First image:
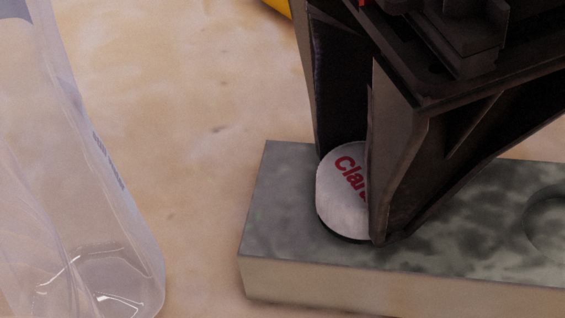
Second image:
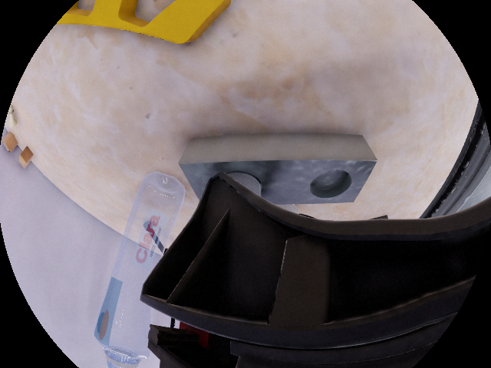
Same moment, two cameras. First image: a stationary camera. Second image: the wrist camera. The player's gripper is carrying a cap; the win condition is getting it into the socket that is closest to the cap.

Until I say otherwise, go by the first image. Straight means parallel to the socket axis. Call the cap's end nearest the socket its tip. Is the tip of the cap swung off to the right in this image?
No.
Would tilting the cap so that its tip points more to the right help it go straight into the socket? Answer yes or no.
yes
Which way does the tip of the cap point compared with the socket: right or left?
Left
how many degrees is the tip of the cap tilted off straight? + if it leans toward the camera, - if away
+2°
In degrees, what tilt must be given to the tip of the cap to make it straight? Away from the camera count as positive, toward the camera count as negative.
+2°
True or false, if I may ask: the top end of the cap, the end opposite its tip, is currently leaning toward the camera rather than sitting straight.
False
